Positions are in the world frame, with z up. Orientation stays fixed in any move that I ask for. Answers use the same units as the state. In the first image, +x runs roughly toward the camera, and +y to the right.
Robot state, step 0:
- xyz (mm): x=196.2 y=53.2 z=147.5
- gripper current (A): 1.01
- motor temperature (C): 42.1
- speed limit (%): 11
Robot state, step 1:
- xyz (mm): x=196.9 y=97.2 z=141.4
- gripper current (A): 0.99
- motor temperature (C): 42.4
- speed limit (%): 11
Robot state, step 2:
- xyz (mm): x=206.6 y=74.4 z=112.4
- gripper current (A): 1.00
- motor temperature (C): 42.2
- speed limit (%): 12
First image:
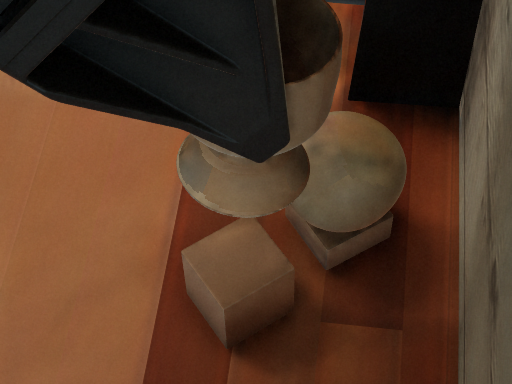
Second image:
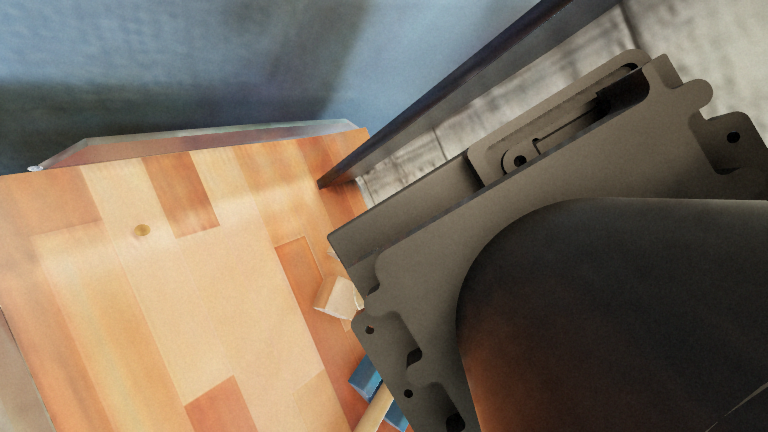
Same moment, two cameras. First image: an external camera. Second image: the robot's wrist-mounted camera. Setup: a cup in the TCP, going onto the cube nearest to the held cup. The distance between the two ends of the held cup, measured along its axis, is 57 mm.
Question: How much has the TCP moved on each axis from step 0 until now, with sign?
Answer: x=10.4 y=21.2 z=-35.1
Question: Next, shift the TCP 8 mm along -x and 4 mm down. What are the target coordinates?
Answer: x=198.6 y=74.4 z=108.4
